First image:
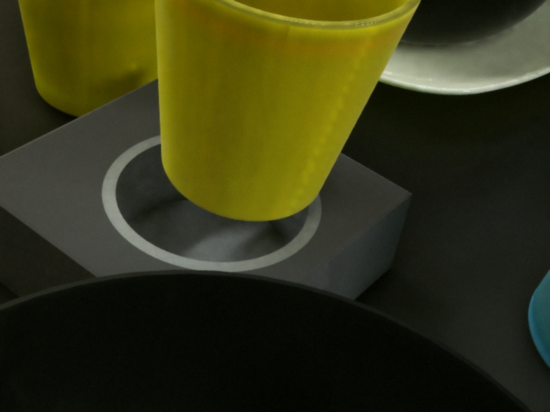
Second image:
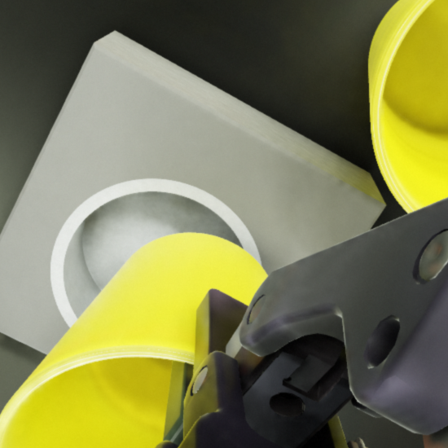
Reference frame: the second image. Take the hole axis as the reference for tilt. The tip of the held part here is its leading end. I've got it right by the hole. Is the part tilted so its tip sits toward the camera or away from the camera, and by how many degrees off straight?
Tip toward the camera, 4.2°

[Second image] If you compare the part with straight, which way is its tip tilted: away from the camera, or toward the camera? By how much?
Toward the camera, 4.2 degrees

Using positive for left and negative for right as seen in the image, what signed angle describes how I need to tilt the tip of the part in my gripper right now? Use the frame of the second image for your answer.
1.6°

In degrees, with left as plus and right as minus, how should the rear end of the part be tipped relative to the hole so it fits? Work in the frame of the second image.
-1.6°

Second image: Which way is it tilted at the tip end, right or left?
right

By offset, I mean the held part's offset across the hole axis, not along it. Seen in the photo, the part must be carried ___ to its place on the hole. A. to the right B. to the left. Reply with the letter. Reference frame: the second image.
B

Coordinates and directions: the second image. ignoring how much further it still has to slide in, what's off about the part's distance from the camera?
it's too far
